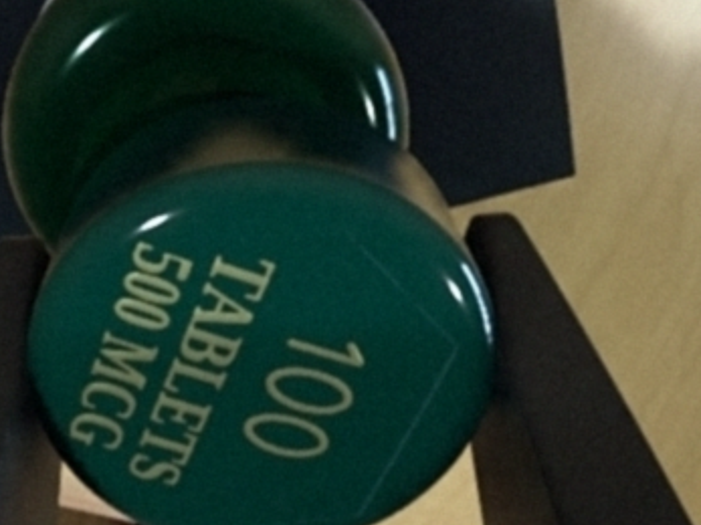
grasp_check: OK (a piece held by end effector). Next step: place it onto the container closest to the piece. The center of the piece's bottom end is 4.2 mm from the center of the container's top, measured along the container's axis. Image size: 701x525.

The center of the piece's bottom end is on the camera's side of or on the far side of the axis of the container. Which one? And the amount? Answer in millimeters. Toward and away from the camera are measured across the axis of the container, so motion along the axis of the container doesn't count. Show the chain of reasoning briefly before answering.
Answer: Leading end at x=258, y=285, container at x=219, y=237
Gap along the axis ≈ 4.2 mm
Pushed straight on, it lands at x=255, y=264
Its miss has a component of 31.9 px away from the camera
Scale that way ≈ 8.78 px/mm
Offset = 31.9 / 8.78 = 3.6 mm
=> Far side, 3.6 mm
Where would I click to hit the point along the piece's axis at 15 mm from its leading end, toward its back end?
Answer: x=262, y=374
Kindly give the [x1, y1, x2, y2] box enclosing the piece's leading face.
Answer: [57, 93, 458, 441]
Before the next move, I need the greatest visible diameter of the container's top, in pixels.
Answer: 310 px
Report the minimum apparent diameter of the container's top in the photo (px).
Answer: 274 px
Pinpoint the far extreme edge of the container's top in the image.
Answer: x=239, y=365
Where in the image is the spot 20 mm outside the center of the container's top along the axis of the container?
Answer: x=232, y=348
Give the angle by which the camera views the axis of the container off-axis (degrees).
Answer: 27 deg
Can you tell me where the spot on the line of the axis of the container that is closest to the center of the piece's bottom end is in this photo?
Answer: x=221, y=257
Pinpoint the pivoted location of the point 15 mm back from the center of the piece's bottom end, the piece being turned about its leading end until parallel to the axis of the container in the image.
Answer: x=274, y=372
